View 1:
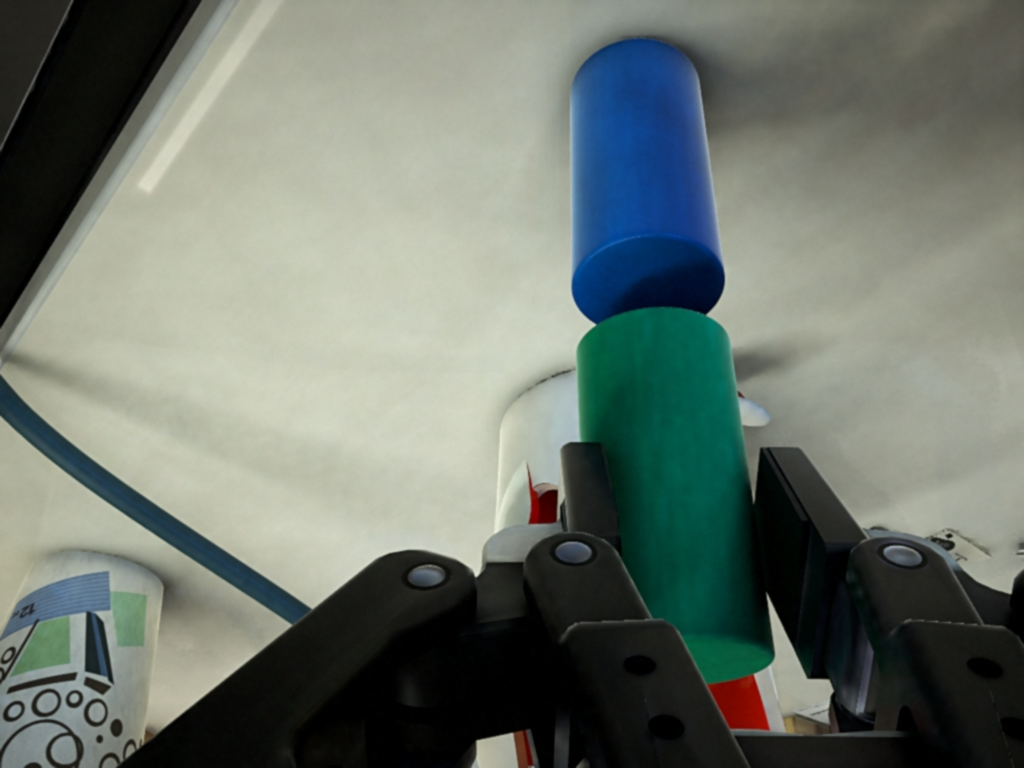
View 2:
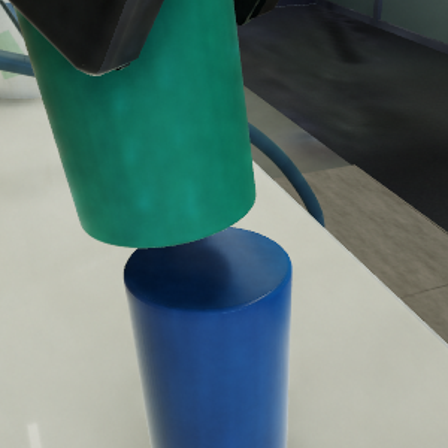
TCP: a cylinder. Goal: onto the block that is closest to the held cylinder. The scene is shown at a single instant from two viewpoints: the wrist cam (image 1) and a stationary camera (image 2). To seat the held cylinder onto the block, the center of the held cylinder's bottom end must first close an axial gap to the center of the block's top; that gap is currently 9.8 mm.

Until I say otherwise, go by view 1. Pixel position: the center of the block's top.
[647, 289]

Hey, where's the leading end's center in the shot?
[652, 349]

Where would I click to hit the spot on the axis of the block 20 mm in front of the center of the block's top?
[653, 371]

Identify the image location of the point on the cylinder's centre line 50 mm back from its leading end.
[675, 600]

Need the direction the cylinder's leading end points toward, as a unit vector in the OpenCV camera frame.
[-0.01, -0.86, 0.51]

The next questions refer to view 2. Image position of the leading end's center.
[169, 207]

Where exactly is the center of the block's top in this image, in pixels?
[208, 263]

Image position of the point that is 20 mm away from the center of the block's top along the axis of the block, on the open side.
[201, 153]

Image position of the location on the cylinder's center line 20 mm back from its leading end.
[144, 84]

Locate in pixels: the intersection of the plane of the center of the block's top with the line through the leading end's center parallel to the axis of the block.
[174, 257]

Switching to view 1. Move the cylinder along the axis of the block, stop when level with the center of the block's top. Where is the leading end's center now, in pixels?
[649, 311]

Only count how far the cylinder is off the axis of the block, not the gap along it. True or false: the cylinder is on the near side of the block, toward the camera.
False

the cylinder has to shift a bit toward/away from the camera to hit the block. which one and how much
toward, 6.5 mm

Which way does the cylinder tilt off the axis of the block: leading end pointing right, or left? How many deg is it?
left, 1.2°

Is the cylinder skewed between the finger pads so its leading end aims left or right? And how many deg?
left, 0.5°

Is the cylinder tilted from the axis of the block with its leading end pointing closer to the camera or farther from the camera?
closer

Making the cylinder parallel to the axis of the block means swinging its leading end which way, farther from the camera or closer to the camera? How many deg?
farther, 5.7°

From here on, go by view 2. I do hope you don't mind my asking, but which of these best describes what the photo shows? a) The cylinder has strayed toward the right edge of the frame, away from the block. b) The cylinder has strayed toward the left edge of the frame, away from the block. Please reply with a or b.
b

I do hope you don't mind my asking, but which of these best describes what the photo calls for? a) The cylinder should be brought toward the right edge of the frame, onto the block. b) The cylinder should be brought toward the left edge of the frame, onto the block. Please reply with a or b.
a
